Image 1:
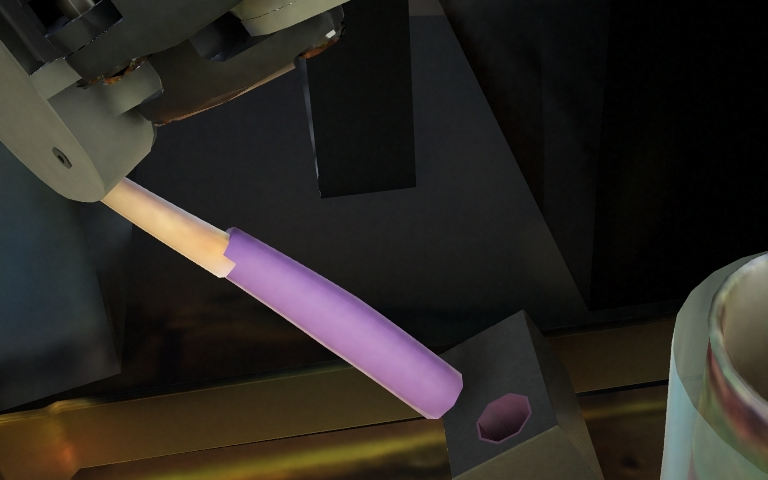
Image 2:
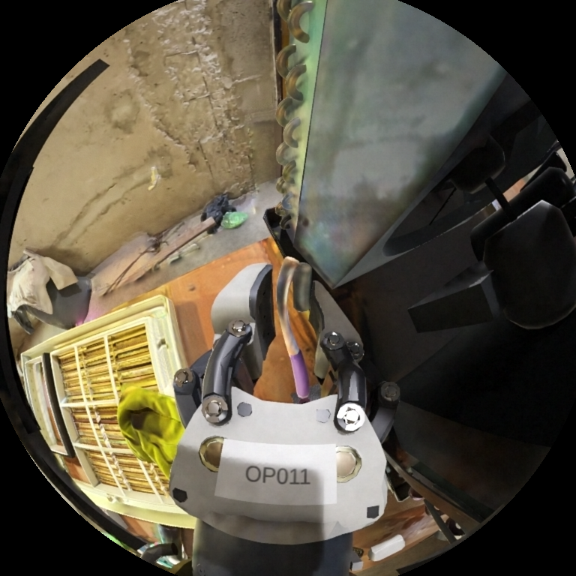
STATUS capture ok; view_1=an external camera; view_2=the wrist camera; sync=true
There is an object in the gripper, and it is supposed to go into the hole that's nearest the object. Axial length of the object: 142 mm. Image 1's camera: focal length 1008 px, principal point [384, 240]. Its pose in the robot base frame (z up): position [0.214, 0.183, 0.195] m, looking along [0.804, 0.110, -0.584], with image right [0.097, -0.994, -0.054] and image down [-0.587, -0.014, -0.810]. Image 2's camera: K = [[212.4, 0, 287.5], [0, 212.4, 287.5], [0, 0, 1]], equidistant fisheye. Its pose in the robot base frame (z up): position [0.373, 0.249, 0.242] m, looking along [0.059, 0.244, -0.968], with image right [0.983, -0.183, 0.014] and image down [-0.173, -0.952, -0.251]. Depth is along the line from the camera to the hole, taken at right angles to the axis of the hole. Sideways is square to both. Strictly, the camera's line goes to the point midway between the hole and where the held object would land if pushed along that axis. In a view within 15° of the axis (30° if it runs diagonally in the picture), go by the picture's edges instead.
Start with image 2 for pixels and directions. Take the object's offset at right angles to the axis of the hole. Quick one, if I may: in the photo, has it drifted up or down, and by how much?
Up, 8.6 mm
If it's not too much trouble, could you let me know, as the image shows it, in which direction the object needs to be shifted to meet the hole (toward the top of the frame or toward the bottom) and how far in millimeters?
Toward the bottom of the frame, 8.6 mm
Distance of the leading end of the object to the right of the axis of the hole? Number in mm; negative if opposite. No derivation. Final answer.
-1.0
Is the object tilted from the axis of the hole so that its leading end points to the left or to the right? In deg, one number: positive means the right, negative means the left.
1
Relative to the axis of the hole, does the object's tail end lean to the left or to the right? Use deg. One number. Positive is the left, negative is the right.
1
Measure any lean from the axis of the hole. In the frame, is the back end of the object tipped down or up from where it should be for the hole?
up
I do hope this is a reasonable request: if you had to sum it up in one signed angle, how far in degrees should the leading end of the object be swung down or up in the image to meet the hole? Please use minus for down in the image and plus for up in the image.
+15°
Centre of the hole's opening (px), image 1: [503, 417]
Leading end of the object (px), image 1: [444, 396]
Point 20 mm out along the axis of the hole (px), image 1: [459, 362]
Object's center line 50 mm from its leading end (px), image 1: [275, 272]
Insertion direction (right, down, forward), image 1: [0.55, 0.70, 0.46]
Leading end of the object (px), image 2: [303, 393]
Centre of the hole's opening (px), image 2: [304, 403]
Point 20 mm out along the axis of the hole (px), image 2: [304, 399]
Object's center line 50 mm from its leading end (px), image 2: [299, 362]
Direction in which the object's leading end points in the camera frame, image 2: [0.11, 0.86, 0.51]
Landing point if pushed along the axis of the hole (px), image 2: [303, 396]
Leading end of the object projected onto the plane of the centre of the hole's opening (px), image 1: [471, 428]
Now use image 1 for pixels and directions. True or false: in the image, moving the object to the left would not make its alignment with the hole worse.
False
